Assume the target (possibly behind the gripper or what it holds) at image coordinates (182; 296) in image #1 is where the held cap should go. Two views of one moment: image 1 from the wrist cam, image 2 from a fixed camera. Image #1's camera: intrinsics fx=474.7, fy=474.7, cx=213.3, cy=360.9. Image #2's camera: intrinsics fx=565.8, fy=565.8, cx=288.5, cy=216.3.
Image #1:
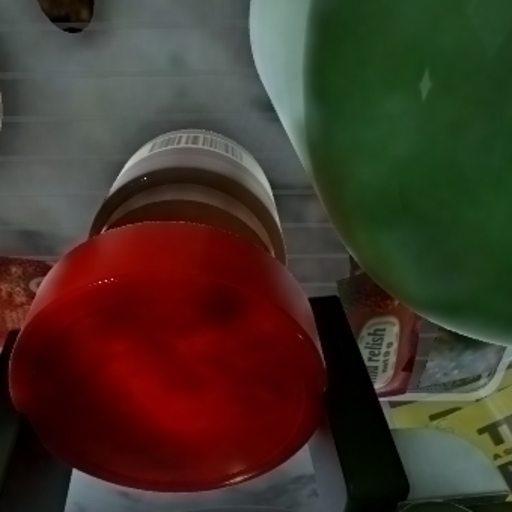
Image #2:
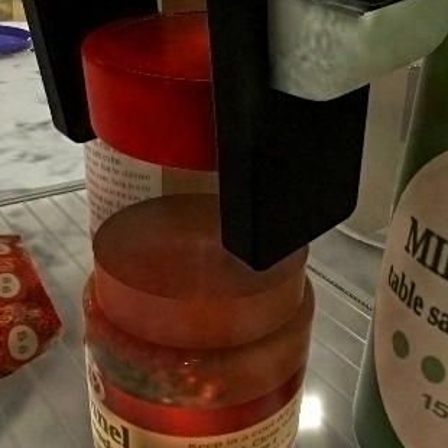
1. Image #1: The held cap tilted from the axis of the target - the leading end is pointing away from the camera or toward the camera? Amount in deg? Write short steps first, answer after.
Leading end at (175, 350)
10 mm back along its center line: (171, 395)
If it were straight, that would be at (169, 390)
The difference has a component of 4.8 px away from the camera
At about 5.25 px/mm, that's 4.8 / 5.25 = 0.9 mm
Its tail end leans asin(0.9 / 10) = 5° that way, so its leading end points toward the camera
Answer: 5° toward

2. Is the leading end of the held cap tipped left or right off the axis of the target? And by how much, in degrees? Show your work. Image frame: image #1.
Leading end at (175, 350)
10 mm back along its center line: (171, 395)
If it were straight, that would be at (169, 390)
The difference has a component of 2.5 px right
At about 6.98 px/mm, that's 2.5 / 6.98 = 0.4 mm
Its tail end leans asin(0.4 / 10) = 2° that way, so its leading end points left
Answer: 2° left

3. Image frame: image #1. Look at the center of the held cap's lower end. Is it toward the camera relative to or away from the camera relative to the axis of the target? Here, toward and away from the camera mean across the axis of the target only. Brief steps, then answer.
Image #1: leading end at (175, 350), target at (182, 296)
Image #2: leading end at (227, 113), target at (203, 238)
Let g be the gap along the axis, d the offset away from image #1's camera, and s the offset to the right in image #1
s ≈ 0.0 mm
In image #1 it looks 8.6 mm out along the axis: 0.49 g + 0.87 d = 8.6
In image #2 it looks 21.5 mm out along the axis: 0.87 g - 0.2 d - 0.46 s = 21.5
Solving: g = 23.9 mm, d = -3.6 mm
Answer: Toward
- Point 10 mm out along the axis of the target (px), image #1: (179, 322)
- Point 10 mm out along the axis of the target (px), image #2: (205, 189)
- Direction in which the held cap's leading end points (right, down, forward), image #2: [-0.03, 0.85, 0.53]
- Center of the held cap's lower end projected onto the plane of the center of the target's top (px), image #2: (221, 234)
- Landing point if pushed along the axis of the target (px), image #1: (185, 280)
